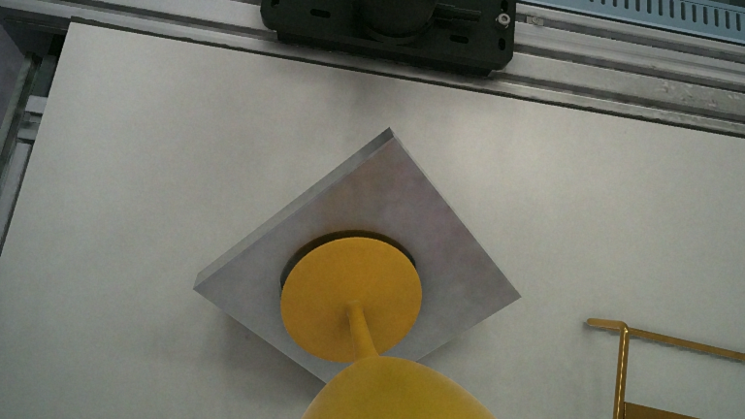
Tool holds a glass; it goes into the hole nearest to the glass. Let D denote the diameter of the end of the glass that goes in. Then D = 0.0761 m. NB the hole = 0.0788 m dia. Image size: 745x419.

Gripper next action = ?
Swing the glass's back end 3.6° left and 11.0° away from the camera, pivoting on its leading end. Then slide it straight in.
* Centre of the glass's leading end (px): [352, 301]
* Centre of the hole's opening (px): [350, 288]
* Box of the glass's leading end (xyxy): [280, 236, 420, 360]
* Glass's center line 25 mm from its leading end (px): [359, 328]
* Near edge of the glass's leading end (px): [343, 237]
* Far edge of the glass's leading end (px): [360, 359]
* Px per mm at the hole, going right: 1.8
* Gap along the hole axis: 11.2 mm
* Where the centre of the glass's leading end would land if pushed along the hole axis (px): [351, 288]
